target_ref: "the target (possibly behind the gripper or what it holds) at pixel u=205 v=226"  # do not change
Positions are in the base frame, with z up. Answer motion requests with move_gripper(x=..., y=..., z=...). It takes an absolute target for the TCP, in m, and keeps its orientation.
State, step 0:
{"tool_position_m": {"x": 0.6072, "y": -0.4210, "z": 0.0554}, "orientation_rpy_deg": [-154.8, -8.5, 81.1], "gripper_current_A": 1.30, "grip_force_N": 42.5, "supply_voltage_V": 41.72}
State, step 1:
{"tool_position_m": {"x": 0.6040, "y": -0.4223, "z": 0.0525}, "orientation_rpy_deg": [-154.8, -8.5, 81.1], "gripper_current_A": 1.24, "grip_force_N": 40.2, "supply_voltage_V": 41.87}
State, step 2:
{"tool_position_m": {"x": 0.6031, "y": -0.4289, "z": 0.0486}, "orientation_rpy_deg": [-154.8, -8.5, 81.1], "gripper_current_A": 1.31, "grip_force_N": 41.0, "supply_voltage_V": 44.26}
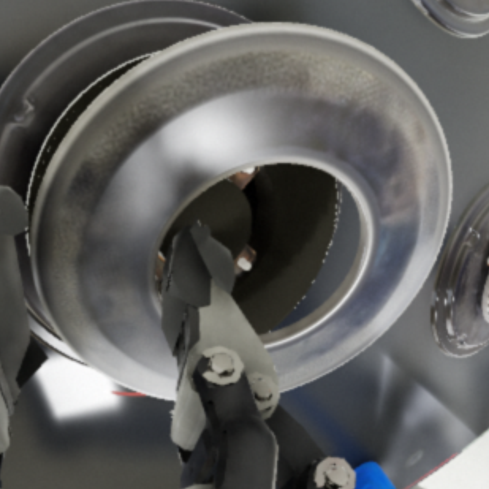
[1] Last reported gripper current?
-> 1.31 A
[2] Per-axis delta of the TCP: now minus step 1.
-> {"x": -0.0009, "y": -0.0066, "z": -0.0039}
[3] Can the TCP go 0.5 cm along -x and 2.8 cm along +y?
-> move_gripper(x=0.5981, y=-0.4009, z=0.0486)
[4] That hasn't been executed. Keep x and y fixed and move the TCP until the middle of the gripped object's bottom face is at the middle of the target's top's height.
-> move_gripper(x=0.6031, y=-0.4289, z=0.0057)
